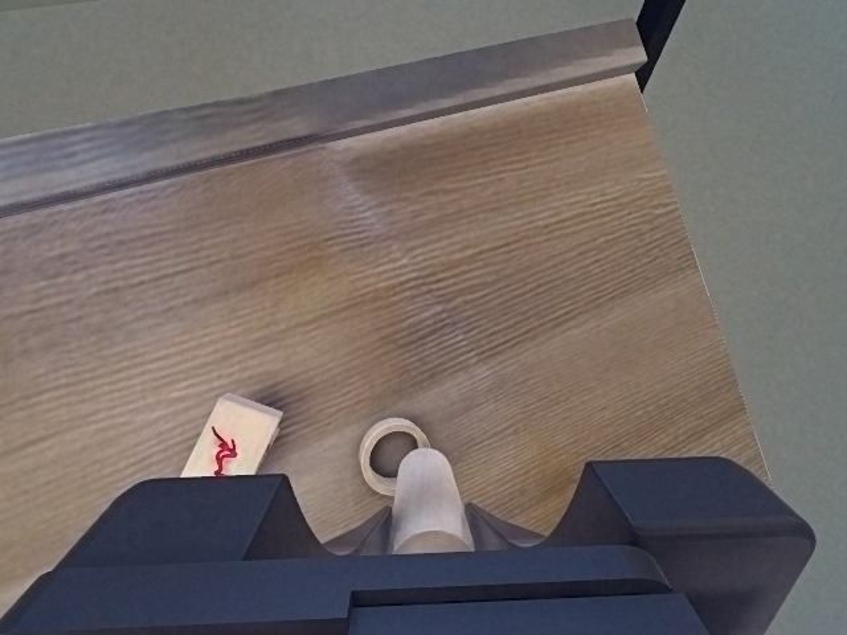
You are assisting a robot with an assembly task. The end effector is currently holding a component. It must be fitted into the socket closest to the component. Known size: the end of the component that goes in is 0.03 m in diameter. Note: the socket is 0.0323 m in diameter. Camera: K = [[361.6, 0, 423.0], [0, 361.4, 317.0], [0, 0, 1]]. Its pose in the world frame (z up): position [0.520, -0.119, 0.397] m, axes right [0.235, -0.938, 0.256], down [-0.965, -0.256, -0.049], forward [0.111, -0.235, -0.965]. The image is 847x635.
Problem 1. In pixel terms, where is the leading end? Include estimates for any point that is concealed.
(425, 475)
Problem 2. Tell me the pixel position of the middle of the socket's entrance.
(397, 459)
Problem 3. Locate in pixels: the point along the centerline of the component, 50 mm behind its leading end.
(428, 517)
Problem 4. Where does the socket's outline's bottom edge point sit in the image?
(397, 488)
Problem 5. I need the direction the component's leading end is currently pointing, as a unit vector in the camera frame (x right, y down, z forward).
[-0.02, 0.08, 1.00]
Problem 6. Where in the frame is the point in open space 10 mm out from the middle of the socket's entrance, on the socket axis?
(400, 465)
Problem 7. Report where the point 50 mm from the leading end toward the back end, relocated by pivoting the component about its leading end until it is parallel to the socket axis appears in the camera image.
(455, 520)
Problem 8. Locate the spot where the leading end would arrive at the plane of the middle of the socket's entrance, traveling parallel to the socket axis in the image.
(417, 465)
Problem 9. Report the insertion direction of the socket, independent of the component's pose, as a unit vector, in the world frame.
[0.00, 0.00, -1.00]
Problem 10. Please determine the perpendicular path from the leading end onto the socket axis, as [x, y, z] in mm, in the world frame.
[1.4, 13.2, 0.0]
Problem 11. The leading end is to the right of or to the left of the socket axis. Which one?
right
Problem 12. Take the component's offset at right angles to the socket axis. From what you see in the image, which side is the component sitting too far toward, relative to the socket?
The right
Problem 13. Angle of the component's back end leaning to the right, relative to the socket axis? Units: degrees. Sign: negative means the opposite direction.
-14
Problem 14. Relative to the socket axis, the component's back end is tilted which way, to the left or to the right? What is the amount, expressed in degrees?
left, 14°
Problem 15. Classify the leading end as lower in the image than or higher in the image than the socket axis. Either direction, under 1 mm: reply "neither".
lower
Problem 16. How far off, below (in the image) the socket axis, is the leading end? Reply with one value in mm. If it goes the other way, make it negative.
4.6
